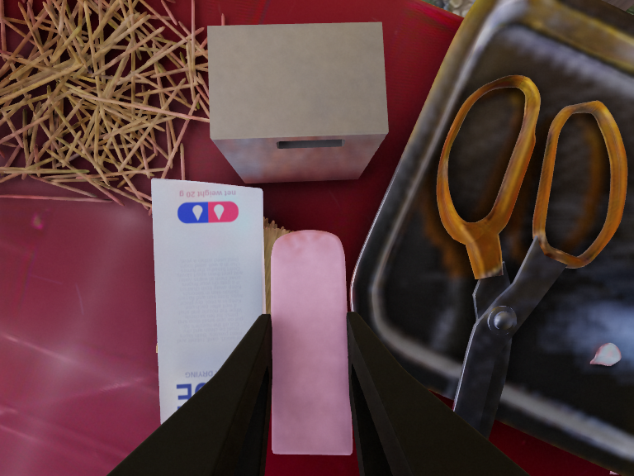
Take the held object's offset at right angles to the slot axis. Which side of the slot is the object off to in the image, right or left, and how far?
Left, 2.5 mm
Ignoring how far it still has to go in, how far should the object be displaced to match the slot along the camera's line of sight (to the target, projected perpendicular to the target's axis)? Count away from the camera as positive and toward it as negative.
+11.4 mm
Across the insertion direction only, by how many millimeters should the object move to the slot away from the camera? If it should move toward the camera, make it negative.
+11.4 mm
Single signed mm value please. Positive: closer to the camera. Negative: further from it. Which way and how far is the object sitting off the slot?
11.4
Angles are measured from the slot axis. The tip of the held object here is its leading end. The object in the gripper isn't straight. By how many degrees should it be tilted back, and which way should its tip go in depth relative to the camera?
6°, tip toward the camera
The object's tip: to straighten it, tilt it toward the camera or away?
Toward, by 6°.
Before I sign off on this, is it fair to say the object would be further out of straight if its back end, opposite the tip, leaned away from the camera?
No
